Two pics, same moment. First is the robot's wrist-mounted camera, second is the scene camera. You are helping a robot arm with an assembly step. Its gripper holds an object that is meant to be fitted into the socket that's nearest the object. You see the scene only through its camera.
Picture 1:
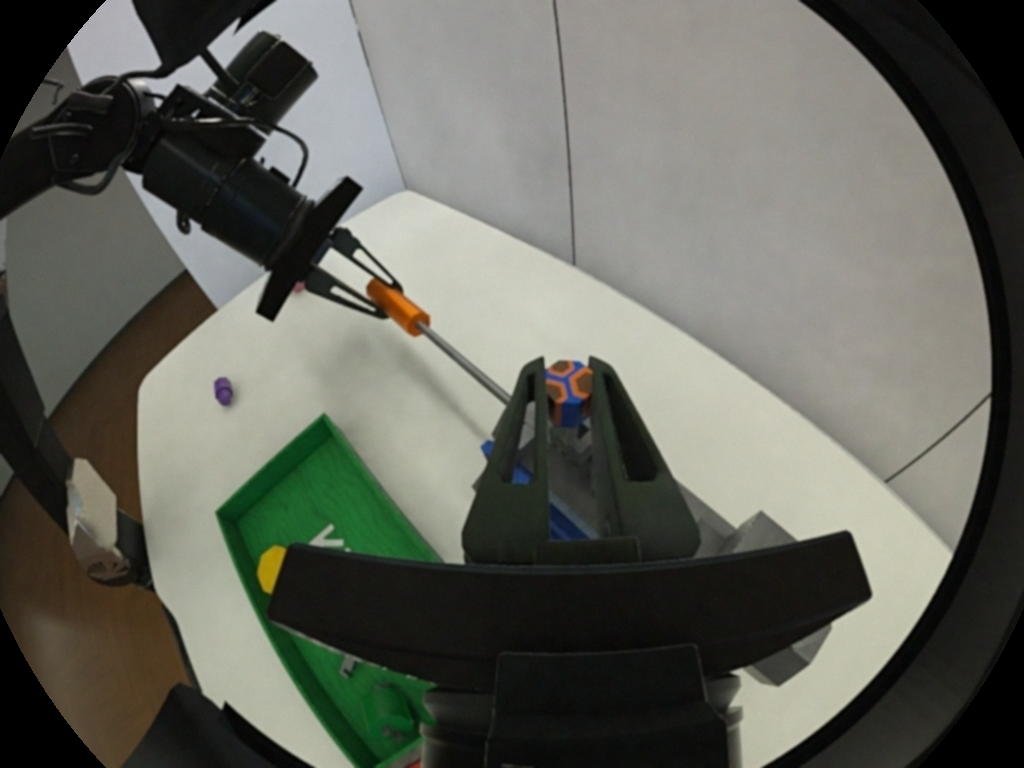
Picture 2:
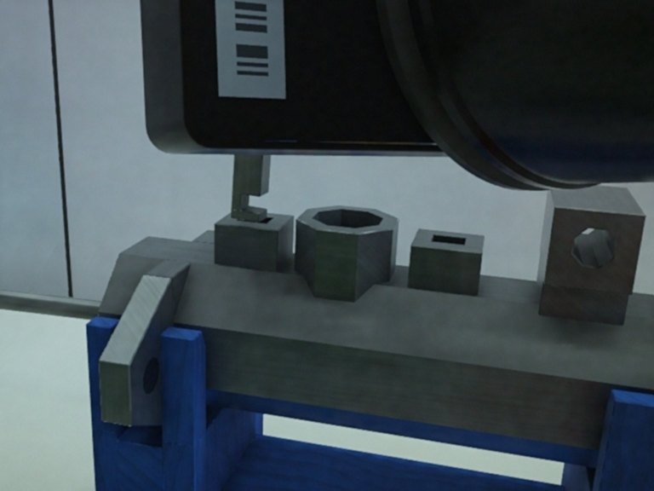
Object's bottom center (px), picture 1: (564, 440)
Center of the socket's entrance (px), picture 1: (577, 428)
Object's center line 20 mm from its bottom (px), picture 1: (566, 416)
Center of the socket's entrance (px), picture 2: (255, 219)
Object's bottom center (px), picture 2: (248, 218)
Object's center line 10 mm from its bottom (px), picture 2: (251, 180)
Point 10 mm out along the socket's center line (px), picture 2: (255, 183)
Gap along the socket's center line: 0.27 cm
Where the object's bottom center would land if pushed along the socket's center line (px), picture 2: (248, 228)
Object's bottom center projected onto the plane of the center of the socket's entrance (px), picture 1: (564, 443)

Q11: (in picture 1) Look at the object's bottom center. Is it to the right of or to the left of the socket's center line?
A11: Left

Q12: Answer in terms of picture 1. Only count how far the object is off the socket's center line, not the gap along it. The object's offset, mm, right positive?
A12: -5.3 mm

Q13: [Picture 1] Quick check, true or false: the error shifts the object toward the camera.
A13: True

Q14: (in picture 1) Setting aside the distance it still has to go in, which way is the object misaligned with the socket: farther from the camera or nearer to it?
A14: Nearer

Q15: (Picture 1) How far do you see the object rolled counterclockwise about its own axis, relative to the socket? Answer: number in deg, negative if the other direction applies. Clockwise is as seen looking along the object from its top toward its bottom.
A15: -5

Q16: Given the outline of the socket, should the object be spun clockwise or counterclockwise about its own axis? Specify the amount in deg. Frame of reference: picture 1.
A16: 5 deg counterclockwise

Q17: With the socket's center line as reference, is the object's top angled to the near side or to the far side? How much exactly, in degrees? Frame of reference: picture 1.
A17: 1 deg to the near side

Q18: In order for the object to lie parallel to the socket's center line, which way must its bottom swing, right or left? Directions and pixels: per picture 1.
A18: Right

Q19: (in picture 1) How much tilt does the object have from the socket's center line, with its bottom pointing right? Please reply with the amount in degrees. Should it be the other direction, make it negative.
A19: -3

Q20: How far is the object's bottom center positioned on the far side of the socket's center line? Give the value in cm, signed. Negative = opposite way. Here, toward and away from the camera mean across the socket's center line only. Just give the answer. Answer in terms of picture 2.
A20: -0.87

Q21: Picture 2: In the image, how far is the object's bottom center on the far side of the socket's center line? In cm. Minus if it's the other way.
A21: -0.87
